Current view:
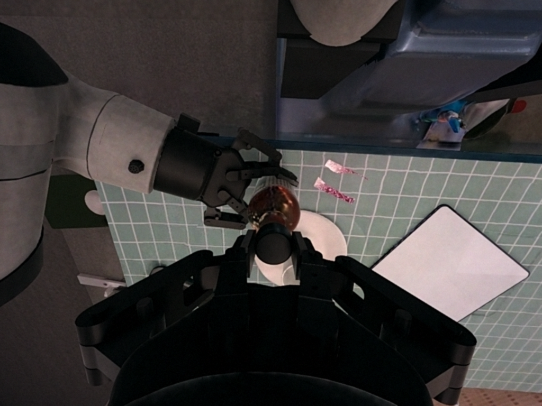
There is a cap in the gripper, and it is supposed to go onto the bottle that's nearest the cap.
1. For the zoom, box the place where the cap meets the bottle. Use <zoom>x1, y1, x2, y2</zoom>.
<zoom>220, 170, 320, 270</zoom>
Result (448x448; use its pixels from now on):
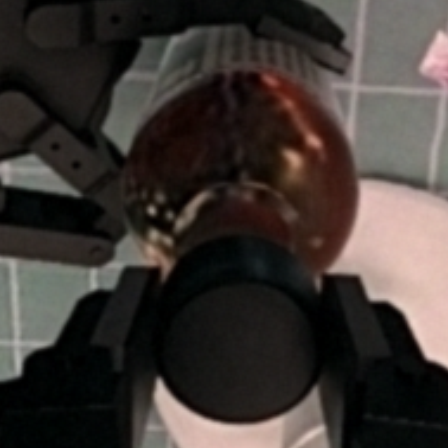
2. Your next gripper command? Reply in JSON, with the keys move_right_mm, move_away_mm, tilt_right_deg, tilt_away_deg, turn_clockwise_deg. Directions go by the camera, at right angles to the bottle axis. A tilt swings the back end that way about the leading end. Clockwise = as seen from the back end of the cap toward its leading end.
{"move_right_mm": -0.5, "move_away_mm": 4.9, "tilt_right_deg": 0, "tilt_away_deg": 4, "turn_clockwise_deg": 0}
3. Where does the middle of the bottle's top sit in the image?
(237, 276)
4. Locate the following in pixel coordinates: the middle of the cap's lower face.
(239, 308)
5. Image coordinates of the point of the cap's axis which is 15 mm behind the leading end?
(239, 350)
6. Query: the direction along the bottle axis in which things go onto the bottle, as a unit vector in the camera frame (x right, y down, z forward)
[0.03, -0.36, 0.93]
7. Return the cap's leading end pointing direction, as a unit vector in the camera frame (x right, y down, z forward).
[0.02, -0.30, 0.95]
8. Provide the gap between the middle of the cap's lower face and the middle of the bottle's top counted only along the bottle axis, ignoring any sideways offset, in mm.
20.6 mm
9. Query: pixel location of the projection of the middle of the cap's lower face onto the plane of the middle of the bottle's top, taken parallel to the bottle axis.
(240, 256)
